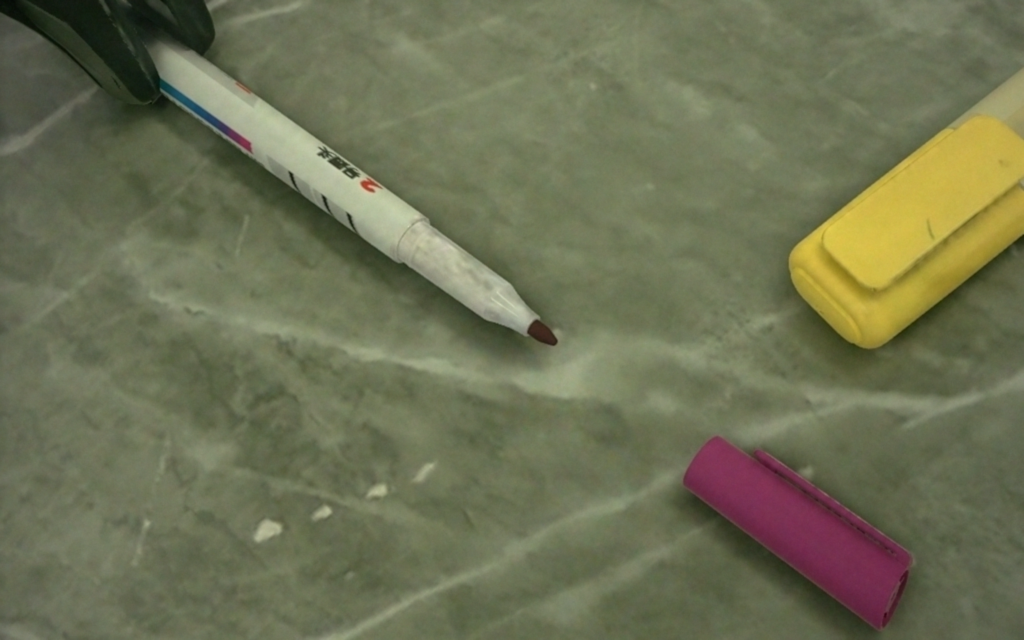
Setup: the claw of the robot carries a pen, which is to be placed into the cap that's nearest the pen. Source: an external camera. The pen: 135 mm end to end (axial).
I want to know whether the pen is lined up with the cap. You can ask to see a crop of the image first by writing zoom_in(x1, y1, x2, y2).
zoom_in(420, 210, 800, 590)
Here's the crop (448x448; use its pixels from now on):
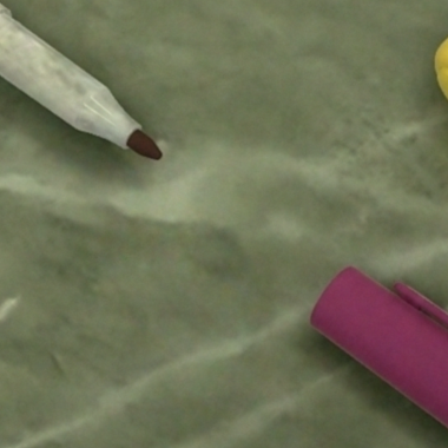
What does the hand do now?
Move the pen 2.0 mm toward the bottom of the picture. Then push it straight in.
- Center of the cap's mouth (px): (331, 295)
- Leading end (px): (161, 157)
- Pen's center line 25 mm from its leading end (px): (38, 70)
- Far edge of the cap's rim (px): (338, 299)
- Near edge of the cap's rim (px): (325, 290)
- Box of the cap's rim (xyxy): [312, 269, 351, 321]
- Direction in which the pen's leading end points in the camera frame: [0.76, 0.54, -0.37]
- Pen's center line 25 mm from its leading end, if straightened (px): (38, 70)
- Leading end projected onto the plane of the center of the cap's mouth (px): (337, 282)
